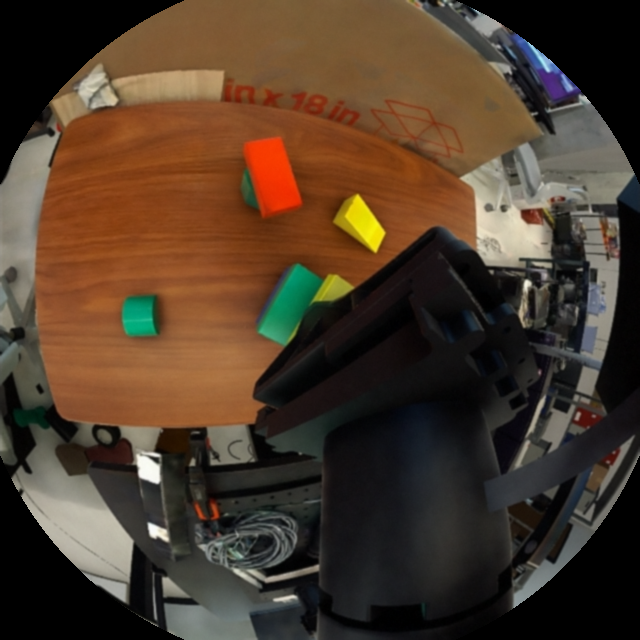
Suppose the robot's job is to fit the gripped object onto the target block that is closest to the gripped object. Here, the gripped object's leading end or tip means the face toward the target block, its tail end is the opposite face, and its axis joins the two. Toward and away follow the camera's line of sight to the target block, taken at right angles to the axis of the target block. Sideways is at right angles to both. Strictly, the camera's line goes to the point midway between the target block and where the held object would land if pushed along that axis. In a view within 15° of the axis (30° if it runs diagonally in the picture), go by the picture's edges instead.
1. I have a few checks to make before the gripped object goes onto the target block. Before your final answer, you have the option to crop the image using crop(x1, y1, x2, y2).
crop(210, 200, 420, 410)
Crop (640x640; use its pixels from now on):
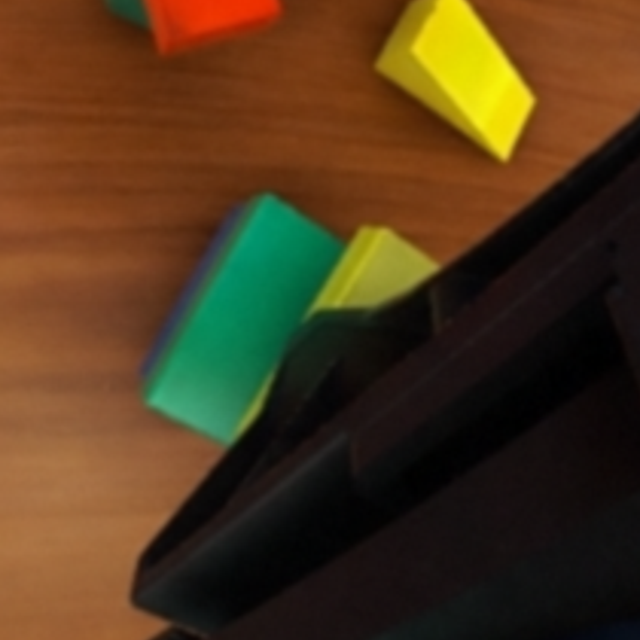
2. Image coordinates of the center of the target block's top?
(252, 324)
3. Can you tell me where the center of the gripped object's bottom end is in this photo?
(342, 361)
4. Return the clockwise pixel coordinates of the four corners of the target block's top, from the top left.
(266, 190), (356, 249), (240, 454), (143, 405)
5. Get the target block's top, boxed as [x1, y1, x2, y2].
[143, 190, 356, 454]
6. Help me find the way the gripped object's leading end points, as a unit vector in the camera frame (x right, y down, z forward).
[-0.35, -0.21, 0.91]
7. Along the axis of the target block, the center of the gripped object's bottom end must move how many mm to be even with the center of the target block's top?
Unclear from this far: probably 0 to 16 mm. A closer look would settle it.
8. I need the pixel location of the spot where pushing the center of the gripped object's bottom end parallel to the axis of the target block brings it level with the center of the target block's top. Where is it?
(324, 353)
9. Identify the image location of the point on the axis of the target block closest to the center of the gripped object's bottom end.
(266, 330)
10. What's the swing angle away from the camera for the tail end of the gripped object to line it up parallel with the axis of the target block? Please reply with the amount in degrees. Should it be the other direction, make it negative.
1
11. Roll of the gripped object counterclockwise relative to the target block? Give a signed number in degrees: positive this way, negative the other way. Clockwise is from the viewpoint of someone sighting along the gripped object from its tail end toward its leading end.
-1
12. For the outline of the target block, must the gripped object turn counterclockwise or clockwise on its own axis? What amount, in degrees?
Counterclockwise, 1°
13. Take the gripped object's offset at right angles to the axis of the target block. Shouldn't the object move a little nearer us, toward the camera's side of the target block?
Yes
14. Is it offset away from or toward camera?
Away
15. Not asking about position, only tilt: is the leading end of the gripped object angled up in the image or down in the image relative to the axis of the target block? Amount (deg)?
Up, 3°
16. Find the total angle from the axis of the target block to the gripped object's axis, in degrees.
3°
